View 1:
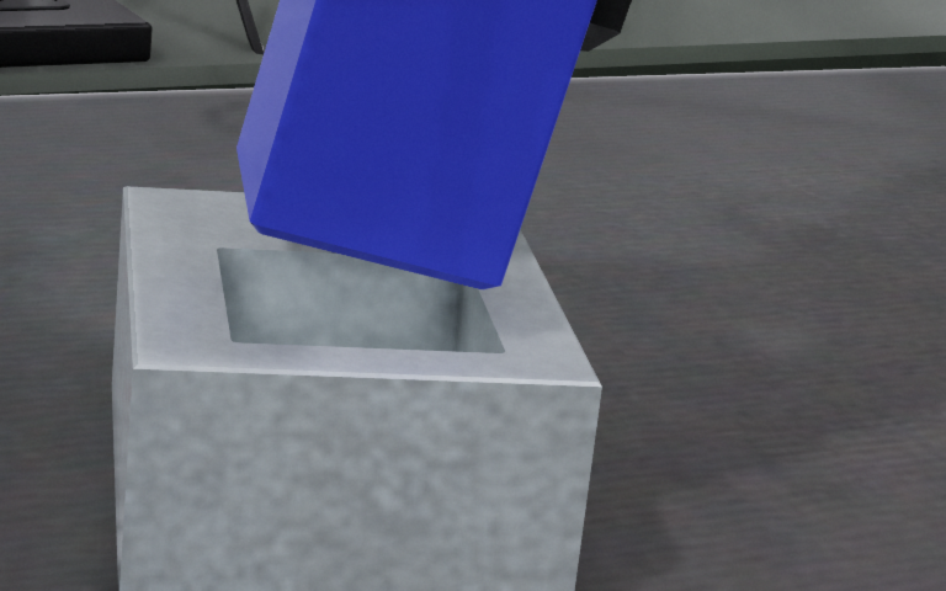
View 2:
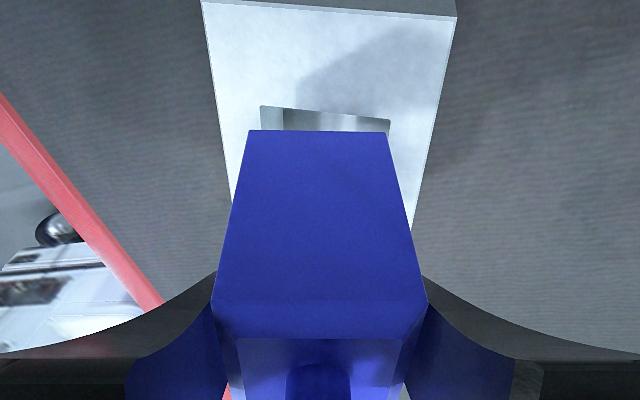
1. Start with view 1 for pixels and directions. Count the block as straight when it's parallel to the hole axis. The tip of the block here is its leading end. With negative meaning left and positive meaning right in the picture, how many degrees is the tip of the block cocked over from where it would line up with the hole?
-12°

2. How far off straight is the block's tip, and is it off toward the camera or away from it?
2°, toward the camera

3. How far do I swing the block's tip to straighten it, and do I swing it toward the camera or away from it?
2°, away from the camera

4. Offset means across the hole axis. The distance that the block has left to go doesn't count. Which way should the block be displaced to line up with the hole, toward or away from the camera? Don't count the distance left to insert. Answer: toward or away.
toward

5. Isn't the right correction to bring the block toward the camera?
Yes
